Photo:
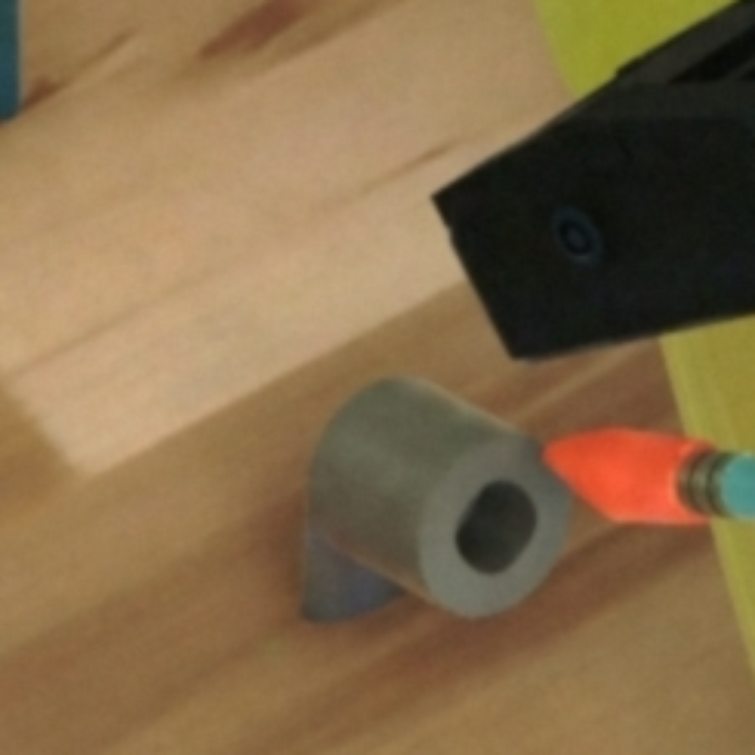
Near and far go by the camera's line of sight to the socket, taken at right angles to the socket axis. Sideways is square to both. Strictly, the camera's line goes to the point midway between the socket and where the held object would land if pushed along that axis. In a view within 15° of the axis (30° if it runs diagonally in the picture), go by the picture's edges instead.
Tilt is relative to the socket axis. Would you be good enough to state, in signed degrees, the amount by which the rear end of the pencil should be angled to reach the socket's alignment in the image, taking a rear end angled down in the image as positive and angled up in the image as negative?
+14.7°

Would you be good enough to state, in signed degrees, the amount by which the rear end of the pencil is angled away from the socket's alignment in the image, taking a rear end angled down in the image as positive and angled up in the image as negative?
-14.7°

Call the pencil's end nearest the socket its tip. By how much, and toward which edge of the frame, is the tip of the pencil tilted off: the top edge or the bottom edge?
14.7° toward the bottom edge

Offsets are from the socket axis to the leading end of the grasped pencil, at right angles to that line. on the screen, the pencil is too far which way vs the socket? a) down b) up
b

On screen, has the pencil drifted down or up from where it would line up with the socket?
Up
